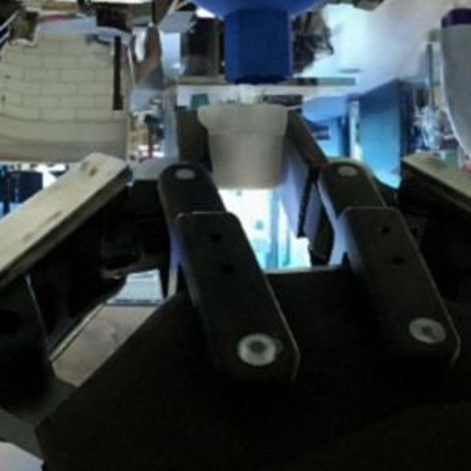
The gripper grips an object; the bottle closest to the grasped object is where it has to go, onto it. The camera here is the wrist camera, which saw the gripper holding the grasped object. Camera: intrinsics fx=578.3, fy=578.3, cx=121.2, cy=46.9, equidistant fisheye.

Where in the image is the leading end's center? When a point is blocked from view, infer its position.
(242, 107)

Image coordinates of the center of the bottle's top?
(259, 80)

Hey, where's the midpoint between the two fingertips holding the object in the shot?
(235, 138)

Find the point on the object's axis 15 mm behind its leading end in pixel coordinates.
(241, 160)

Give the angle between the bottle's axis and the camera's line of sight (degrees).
80.6

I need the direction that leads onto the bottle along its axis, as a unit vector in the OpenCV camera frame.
[0.03, -0.98, 0.22]

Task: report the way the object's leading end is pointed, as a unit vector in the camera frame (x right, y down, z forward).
[0.03, -0.98, 0.20]

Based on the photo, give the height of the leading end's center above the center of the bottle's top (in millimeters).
7.9

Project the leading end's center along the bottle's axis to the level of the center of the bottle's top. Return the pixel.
(242, 80)

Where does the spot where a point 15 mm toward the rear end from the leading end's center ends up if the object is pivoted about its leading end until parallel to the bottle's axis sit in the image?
(242, 160)
